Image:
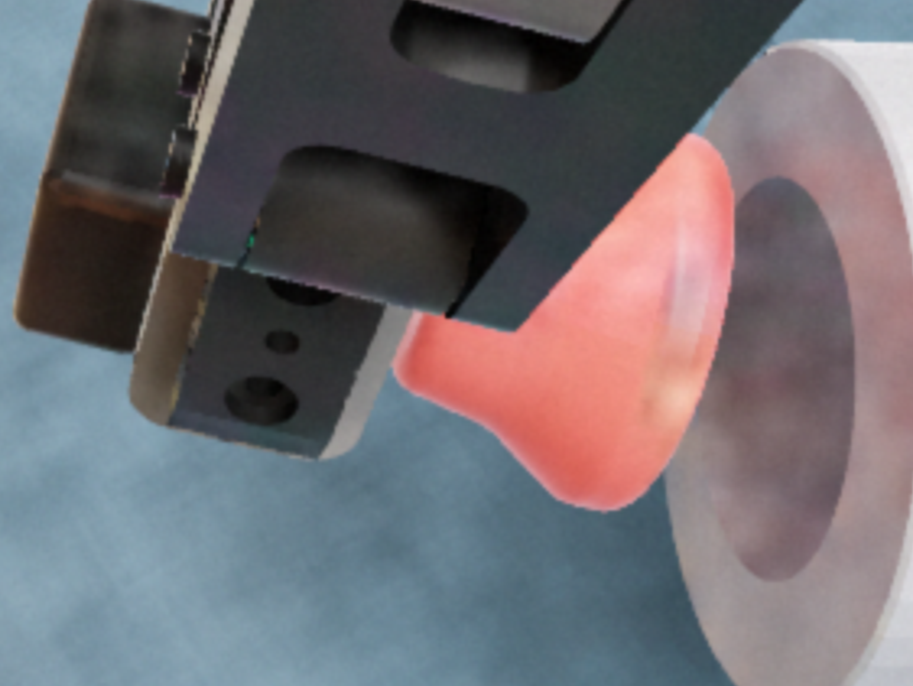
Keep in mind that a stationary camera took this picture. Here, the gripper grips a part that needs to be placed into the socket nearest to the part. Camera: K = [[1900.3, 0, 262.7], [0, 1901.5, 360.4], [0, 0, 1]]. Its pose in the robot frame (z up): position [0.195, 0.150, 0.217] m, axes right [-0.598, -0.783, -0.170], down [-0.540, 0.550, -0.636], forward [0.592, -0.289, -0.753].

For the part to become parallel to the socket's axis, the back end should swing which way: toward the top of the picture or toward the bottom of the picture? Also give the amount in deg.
13° down

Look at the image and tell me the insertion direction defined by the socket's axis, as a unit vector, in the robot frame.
[-0.53, -0.81, -0.27]

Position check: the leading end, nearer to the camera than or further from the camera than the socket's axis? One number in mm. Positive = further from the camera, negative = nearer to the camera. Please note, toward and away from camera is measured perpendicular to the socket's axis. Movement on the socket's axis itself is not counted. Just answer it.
5.1

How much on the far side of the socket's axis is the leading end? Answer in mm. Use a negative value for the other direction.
5.1

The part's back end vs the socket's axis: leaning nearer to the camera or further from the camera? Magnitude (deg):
1° further

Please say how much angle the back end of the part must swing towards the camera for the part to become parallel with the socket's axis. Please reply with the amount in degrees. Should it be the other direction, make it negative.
1

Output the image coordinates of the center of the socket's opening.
(768, 379)

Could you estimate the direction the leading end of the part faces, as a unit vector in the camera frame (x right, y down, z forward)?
[0.97, 0.23, 0.11]

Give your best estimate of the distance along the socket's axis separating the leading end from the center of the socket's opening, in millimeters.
9.4

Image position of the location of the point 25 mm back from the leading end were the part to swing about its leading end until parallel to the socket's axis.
(423, 325)

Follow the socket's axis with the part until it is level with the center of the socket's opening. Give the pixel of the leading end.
(749, 329)

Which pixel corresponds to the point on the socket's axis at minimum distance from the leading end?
(677, 378)
